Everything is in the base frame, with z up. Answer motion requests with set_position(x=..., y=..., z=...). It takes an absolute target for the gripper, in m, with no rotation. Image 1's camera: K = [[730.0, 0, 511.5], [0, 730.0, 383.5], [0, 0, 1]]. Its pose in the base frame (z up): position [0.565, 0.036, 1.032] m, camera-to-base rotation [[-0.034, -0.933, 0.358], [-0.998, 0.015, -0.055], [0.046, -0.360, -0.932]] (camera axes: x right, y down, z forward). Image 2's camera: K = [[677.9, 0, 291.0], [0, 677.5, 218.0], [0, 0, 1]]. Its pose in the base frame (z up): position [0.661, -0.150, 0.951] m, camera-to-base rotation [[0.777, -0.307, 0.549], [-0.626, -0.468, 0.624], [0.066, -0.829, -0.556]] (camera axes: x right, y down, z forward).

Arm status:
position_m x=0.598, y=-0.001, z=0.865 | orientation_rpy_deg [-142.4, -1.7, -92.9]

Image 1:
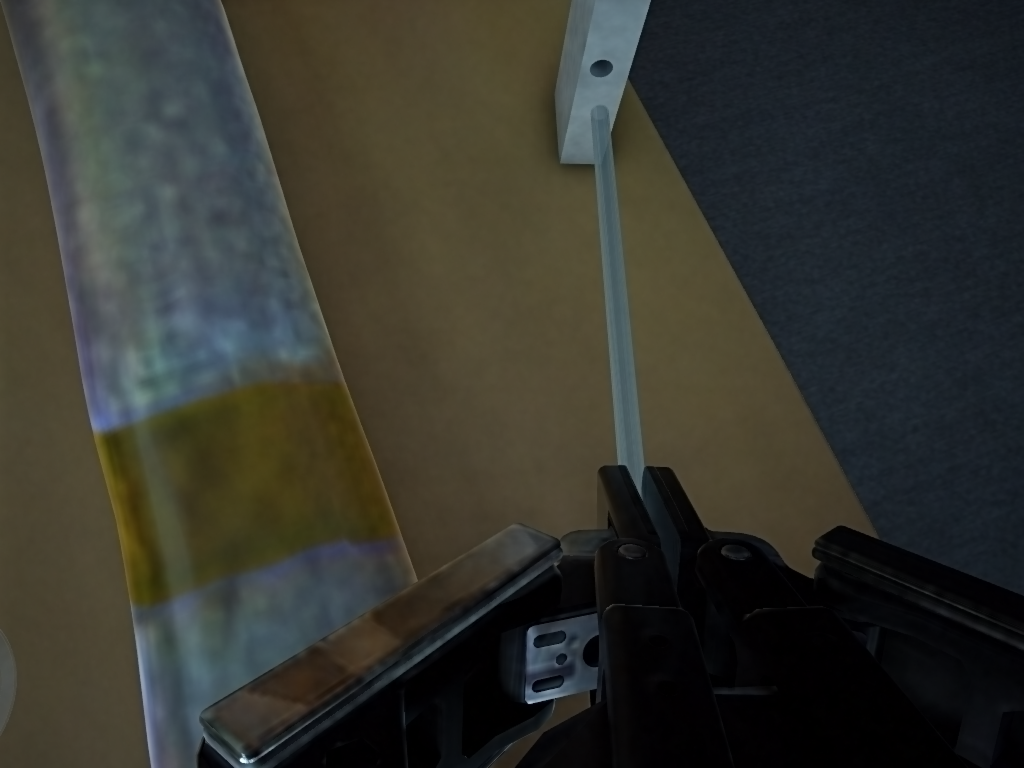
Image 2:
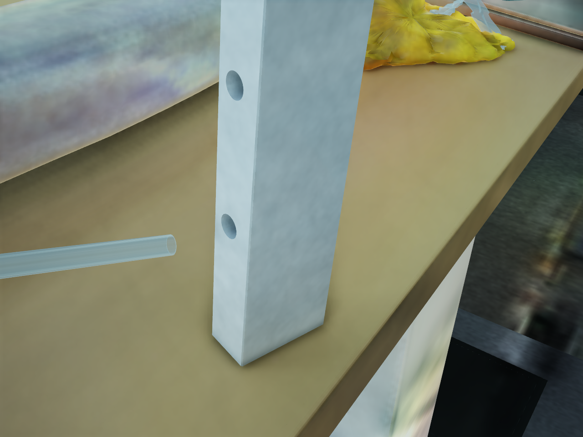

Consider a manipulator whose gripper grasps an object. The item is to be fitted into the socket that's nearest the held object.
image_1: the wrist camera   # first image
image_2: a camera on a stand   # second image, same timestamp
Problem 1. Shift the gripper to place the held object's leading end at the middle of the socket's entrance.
set_position(x=0.617, y=-0.003, z=0.865)
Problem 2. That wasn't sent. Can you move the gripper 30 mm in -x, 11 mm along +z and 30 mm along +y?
set_position(x=0.568, y=0.029, z=0.876)
